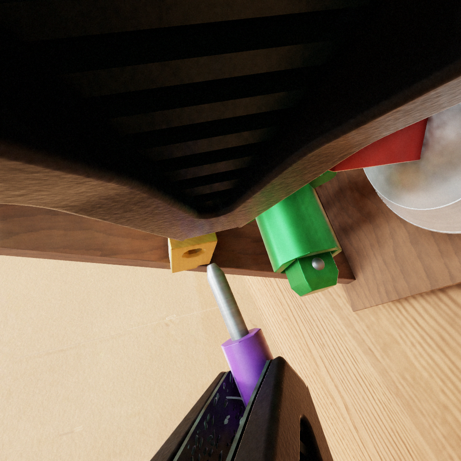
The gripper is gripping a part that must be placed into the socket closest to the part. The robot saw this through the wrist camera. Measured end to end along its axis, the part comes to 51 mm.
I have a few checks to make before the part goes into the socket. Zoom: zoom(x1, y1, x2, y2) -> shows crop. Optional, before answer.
zoom(90, 200, 280, 390)
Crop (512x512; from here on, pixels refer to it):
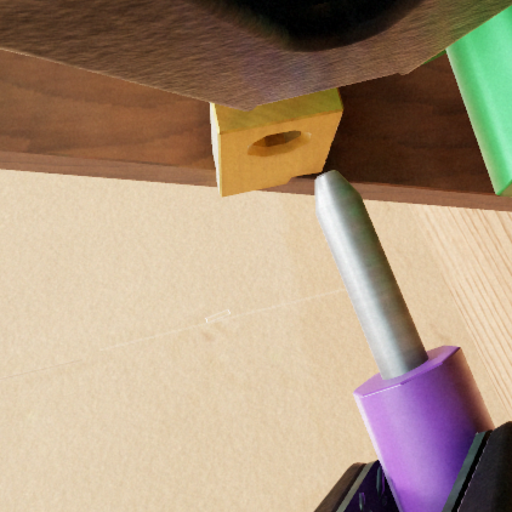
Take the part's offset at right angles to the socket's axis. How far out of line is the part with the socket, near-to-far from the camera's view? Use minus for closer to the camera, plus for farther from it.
-4.7 mm
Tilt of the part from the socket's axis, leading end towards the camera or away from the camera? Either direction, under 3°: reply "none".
towards
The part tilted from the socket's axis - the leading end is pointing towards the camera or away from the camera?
towards
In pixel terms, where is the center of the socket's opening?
(279,143)
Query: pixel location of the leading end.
(325,173)
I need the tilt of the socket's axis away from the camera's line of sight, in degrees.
71°
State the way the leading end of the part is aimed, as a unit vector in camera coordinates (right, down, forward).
[-0.39, -0.90, 0.18]
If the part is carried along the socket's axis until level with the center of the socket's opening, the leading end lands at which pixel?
(312,122)
